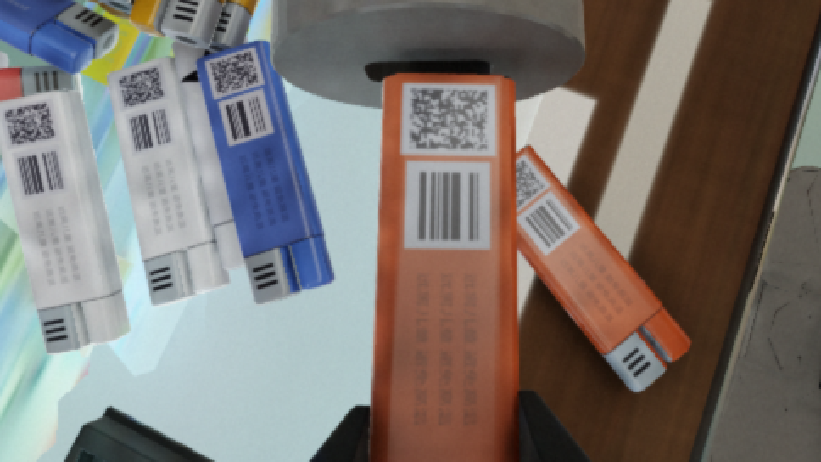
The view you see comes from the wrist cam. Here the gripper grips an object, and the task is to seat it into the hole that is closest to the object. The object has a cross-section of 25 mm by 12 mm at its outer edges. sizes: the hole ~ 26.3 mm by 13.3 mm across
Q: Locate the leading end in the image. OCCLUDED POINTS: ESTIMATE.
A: (448, 84)

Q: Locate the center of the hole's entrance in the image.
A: (429, 71)

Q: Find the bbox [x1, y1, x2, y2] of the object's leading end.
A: [383, 71, 514, 95]

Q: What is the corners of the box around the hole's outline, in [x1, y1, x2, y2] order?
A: [361, 59, 494, 82]

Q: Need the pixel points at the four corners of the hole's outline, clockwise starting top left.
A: (361, 62), (494, 59), (490, 80), (370, 82)

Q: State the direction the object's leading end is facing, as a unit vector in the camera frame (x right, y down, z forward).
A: [0.01, -0.97, 0.23]

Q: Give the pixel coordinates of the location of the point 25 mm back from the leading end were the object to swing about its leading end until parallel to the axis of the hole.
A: (450, 213)

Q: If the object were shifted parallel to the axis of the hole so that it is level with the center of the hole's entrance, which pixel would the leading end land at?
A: (448, 57)

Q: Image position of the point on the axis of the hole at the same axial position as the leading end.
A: (429, 96)

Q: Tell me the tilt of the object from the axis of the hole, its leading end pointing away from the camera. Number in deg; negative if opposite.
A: 2

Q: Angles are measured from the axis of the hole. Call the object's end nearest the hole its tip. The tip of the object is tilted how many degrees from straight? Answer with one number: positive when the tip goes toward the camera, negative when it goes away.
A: -2°

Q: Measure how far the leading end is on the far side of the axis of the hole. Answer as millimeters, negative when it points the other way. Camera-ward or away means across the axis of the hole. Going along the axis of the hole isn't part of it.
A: -8.5

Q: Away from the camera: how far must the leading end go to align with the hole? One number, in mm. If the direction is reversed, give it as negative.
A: 8.5

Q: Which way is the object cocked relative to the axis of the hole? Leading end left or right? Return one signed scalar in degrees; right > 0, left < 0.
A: 1

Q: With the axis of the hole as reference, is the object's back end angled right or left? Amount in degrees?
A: 1° left

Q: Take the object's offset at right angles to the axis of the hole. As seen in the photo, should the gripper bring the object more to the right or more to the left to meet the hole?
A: It should bring it more to the left.

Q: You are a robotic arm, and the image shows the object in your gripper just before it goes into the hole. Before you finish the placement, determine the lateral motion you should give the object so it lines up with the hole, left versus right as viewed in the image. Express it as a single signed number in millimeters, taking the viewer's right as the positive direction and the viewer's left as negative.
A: -3.9 mm
